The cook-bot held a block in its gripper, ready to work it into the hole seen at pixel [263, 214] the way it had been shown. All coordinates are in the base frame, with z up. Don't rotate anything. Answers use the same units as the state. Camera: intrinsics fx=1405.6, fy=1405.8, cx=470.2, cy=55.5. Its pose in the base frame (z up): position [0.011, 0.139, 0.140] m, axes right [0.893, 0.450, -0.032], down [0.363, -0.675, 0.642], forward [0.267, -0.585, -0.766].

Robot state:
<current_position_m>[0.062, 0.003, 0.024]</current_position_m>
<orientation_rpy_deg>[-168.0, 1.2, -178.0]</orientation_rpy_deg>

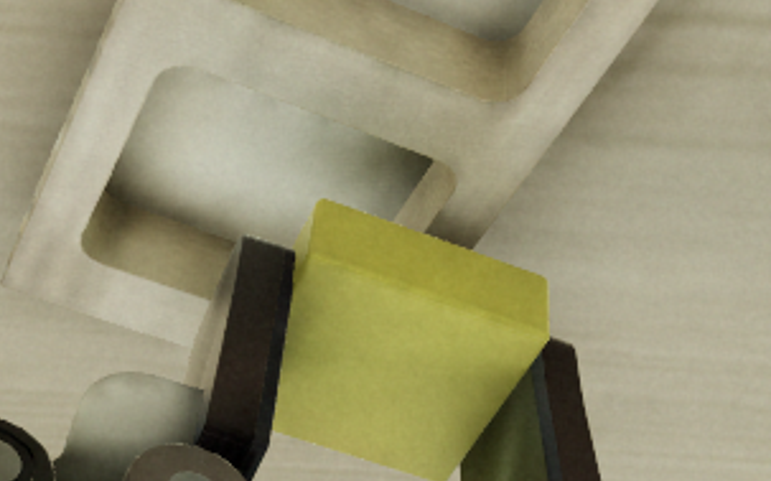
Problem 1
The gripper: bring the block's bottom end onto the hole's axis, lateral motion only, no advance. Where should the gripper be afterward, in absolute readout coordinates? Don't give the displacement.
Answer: [0.043, 0.005, 0.024]
